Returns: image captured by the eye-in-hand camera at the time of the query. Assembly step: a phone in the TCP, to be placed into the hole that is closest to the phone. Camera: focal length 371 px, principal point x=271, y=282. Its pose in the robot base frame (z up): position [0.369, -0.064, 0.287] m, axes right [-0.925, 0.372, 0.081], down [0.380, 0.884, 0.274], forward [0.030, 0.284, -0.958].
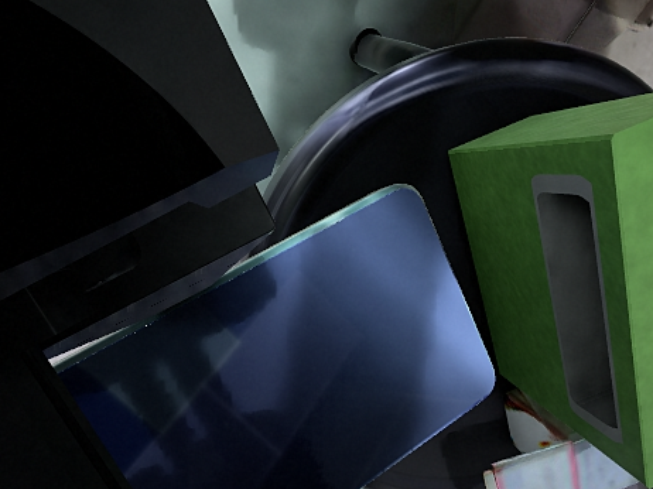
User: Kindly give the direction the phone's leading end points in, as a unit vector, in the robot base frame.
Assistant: [-0.97, -0.05, -0.25]
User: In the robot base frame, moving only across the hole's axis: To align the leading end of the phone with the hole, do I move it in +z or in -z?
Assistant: +z
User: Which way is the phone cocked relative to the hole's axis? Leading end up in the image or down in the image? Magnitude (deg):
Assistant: 10 deg up
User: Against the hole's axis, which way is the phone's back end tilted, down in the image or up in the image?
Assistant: Down
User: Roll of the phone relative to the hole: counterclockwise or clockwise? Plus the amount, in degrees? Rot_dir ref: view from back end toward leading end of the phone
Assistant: 8 deg counterclockwise
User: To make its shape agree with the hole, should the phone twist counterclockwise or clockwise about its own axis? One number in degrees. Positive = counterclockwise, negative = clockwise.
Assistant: -8
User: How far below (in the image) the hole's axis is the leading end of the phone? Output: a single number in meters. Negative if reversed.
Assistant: -0.0256
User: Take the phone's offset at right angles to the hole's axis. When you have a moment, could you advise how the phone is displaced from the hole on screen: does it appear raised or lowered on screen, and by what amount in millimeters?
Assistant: Raised, 25.6 mm
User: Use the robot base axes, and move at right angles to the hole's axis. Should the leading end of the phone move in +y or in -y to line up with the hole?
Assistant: +y
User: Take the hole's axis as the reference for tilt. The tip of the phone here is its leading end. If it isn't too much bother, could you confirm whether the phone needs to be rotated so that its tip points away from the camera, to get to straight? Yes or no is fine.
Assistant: No
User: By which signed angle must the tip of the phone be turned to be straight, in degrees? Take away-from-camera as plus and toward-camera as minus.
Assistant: -11°
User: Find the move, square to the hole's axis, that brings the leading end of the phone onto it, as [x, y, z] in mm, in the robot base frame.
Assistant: [0.0, 23.7, 10.6]
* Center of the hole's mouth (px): x=578, y=315
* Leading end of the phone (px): x=448, y=285
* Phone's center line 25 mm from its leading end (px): x=392, y=320
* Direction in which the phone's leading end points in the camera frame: [0.86, -0.48, 0.20]
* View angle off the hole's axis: 57 deg
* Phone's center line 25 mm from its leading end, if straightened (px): x=382, y=311
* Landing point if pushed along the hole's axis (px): x=542, y=247
